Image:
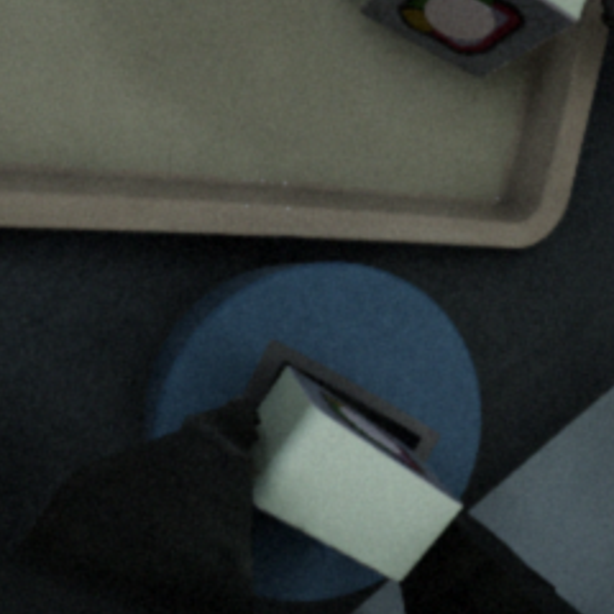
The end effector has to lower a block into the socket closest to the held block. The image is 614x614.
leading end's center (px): (324, 442)
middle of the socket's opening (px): (331, 448)
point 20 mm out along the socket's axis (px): (363, 473)
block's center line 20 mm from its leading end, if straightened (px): (356, 467)
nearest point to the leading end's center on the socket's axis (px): (336, 452)
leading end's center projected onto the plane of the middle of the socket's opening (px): (318, 438)

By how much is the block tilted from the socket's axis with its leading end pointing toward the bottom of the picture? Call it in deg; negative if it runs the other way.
-3

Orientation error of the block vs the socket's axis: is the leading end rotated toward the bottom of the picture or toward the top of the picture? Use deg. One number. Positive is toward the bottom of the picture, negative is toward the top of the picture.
-3

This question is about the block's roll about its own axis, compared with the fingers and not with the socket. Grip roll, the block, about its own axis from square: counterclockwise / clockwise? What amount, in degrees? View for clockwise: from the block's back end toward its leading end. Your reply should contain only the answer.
7° clockwise

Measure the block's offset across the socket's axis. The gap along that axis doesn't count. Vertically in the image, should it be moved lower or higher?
Lower

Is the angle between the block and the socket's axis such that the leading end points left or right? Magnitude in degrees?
9° right

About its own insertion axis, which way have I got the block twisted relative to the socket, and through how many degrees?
Clockwise, through 5 degrees.

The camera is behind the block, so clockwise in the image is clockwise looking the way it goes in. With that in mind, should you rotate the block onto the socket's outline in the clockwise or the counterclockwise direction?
Rotate it in the counterclockwise direction.
